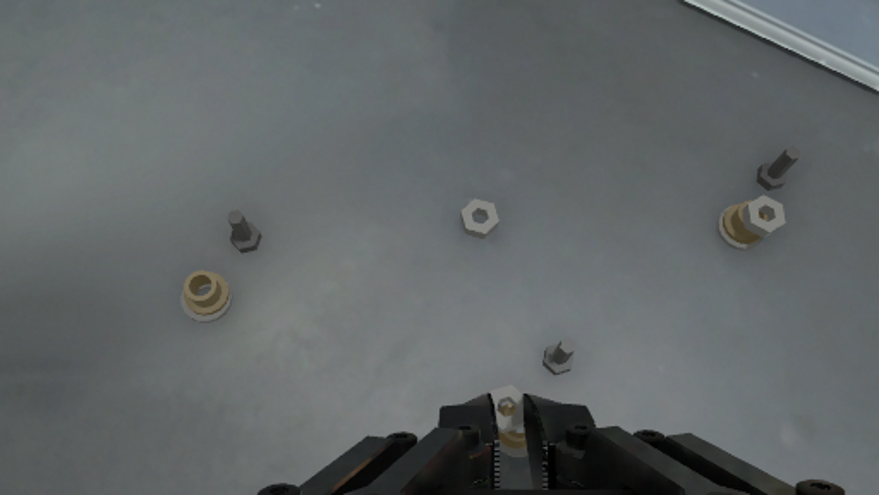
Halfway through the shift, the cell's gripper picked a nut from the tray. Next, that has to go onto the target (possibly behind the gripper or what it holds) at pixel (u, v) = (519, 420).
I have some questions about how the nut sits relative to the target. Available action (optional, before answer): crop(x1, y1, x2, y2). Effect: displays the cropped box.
crop(430, 315, 610, 495)
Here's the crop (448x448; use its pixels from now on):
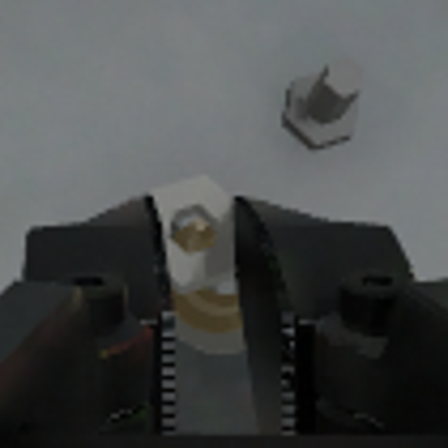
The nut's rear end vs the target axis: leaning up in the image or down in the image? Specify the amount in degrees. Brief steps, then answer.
Bottom at x=191, y=239
10 mm back along its center line: x=195, y=218
If it were straight, that would be at x=201, y=223
The difference has a component of 5.4 px up in the image
At about 9.12 px/mm, that's 5.4 / 9.12 = 0.6 mm
Its rear end leans asin(0.6 / 10) = 3° that way, so its bottom points down in the image
Final answer: 3 degrees up
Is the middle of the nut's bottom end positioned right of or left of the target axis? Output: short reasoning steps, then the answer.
Bottom at x=191, y=239, target at x=225, y=264
Gap along the axis ≈ 7.7 mm
Pushed straight on, it lands at x=184, y=250
Its miss has a component of 40.1 px left
Scale that way ≈ 8.45 px/mm
Offset = 40.1 / 8.45 = 4.7 mm
Final answer: left
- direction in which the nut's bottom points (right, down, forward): [0.03, 0.42, 0.91]
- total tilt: 5 degrees
